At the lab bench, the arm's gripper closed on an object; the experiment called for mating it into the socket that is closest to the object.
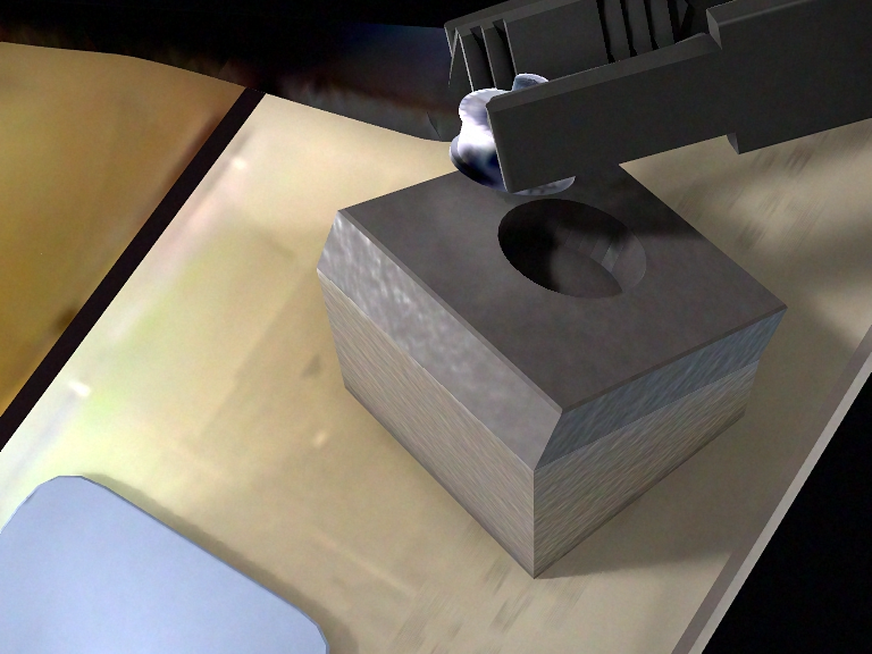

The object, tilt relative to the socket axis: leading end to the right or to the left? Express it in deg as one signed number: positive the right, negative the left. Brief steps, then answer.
Leading end at (512, 163)
10 mm back along its center line: (528, 112)
If it were straight, that would be at (532, 117)
The difference has a component of 5.5 px to the left
At about 5.93 px/mm, that's 5.5 / 5.93 = 0.9 mm
Its back end leans asin(0.9 / 10) = 5° that way, so its leading end points to the right
Answer: 5

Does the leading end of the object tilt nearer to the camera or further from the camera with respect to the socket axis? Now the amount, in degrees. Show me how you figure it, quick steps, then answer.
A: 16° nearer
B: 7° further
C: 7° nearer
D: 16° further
If it were straight, the object would be seen about 58° from end-on
It's seen about 65° from end-on
Its back end leans 65 - 58 = 7° further from the camera, so its leading end points nearer to the camera
Answer: C

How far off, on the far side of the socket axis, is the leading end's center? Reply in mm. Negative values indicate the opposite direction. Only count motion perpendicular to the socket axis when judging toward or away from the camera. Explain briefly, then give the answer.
Leading end at (512, 163), socket at (572, 247)
Gap along the axis ≈ 6.3 mm
Pushed straight in, it lands at (500, 192)
Its miss has a component of 20.6 px further from the camera
Scale that way ≈ 3.2 px/mm
Offset = 20.6 / 3.2 = 6.4 mm
Answer: 6.4
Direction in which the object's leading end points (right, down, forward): [-0.26, 0.83, 0.49]
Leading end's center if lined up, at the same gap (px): (586, 218)
